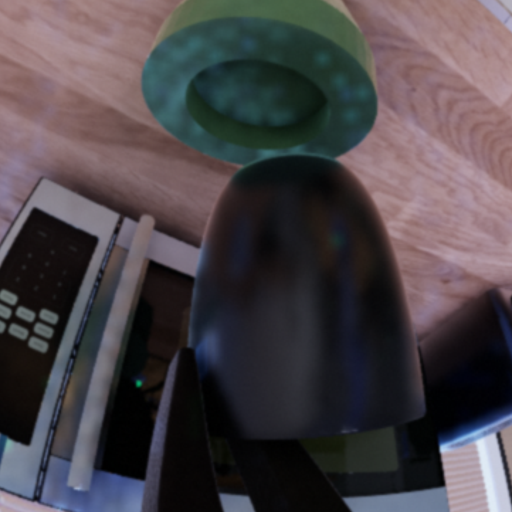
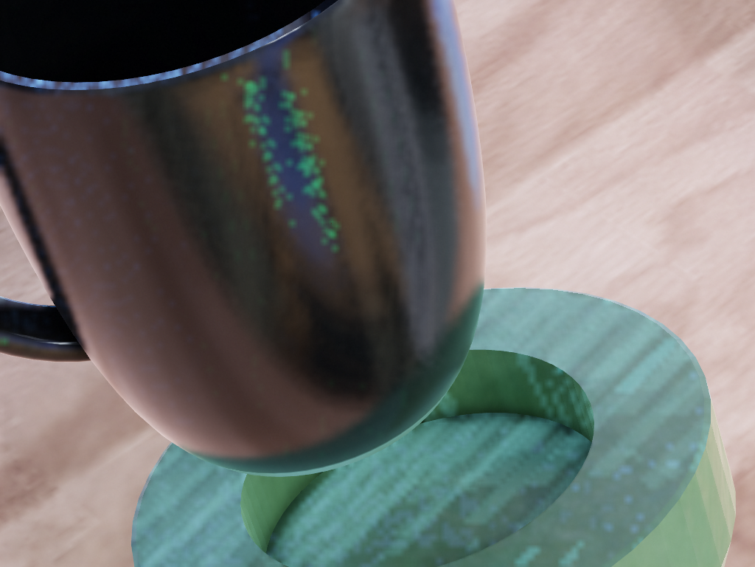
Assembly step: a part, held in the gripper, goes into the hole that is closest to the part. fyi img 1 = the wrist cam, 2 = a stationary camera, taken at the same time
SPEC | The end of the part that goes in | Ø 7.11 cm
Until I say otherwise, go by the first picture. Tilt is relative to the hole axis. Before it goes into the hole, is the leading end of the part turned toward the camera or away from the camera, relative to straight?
away
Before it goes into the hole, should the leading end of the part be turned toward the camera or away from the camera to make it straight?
toward
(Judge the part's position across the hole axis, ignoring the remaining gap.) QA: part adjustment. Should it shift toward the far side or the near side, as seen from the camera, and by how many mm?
Near side, 2.4 mm
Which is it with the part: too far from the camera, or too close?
Too far from the camera, 2.4 mm.
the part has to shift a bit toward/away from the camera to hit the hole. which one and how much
toward, 2.4 mm
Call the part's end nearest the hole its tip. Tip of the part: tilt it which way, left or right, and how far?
8° to the right
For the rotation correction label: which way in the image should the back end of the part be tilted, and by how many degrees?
Left, 8°
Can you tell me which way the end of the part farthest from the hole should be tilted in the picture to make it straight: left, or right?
Left
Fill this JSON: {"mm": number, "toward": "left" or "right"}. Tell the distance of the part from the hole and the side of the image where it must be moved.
{"mm": 20.9, "toward": "left"}
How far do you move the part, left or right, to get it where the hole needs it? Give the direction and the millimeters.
20.9 mm left
